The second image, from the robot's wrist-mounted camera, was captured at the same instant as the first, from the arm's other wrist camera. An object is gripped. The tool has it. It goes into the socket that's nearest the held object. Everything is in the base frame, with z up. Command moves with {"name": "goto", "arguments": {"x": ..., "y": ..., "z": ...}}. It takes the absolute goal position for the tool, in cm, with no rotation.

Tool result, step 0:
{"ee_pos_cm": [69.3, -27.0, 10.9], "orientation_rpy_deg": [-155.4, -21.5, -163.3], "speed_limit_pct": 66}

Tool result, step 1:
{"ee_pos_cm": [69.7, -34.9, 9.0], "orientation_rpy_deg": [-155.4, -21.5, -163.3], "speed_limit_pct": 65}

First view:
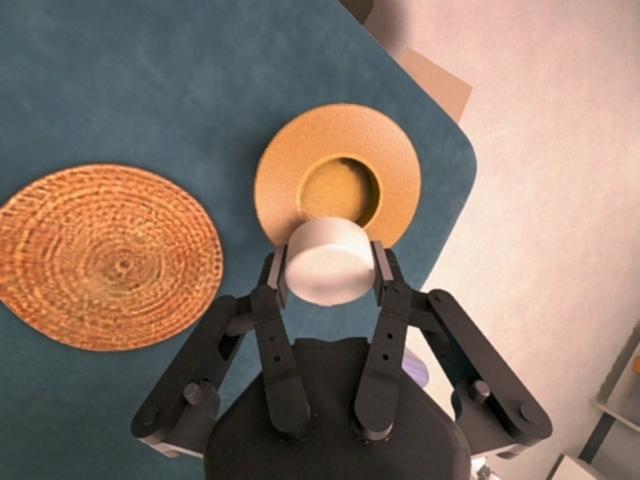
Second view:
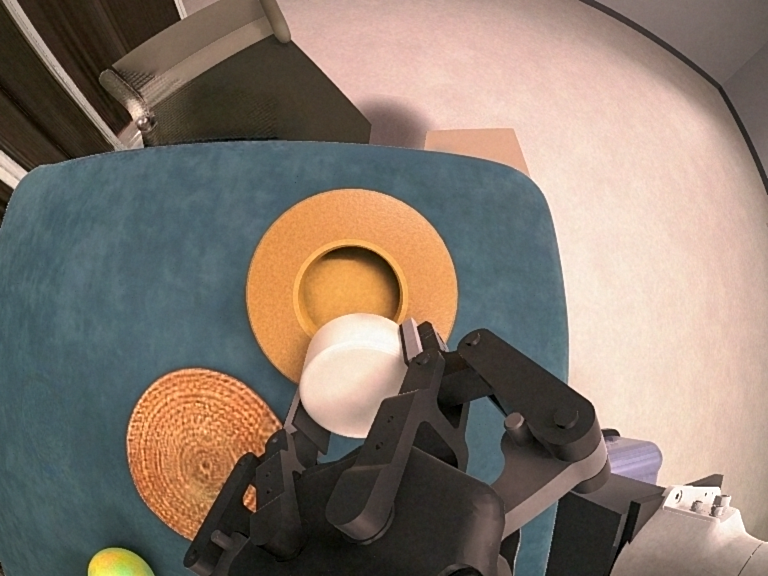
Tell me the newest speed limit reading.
65%
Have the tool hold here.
{"name": "goto", "arguments": {"x": 69.7, "y": -34.9, "z": 9.0}}
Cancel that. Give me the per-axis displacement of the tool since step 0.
[0.4, -7.9, -1.9]
